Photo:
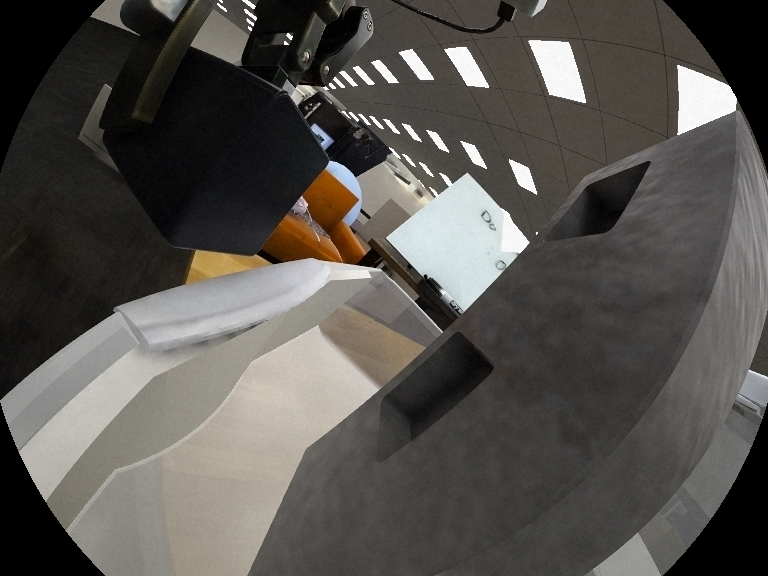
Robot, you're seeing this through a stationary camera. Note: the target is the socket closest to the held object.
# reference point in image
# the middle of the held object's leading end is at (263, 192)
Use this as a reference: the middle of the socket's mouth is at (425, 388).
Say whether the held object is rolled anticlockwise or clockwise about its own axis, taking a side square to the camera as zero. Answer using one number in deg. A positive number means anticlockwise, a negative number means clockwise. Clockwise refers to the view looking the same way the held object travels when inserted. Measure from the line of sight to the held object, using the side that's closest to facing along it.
-5.1
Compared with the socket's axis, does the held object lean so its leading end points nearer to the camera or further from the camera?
nearer
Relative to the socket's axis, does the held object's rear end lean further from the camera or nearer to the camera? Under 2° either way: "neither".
further
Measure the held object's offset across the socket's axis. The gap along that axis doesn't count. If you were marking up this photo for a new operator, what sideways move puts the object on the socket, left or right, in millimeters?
Left, 5 mm
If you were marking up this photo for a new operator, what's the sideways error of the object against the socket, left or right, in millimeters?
Right, 5 mm
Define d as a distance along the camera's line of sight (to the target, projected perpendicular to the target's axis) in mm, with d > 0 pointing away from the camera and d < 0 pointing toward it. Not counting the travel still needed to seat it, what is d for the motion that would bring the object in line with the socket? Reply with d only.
16
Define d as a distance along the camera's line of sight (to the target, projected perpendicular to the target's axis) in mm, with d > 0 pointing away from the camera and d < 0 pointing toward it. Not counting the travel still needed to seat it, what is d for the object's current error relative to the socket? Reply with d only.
-16
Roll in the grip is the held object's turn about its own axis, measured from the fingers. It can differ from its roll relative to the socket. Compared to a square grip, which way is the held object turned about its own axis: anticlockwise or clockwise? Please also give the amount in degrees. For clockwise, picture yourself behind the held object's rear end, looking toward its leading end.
anticlockwise, 8.0°
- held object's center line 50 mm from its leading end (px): (173, 114)
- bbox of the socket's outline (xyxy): [375, 329, 497, 466]
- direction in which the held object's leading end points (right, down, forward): [0.76, 0.65, -0.02]
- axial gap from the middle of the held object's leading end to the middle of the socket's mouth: 62 mm
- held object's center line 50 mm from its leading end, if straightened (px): (179, 99)
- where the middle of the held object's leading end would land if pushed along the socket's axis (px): (459, 392)
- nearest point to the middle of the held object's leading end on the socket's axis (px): (266, 227)
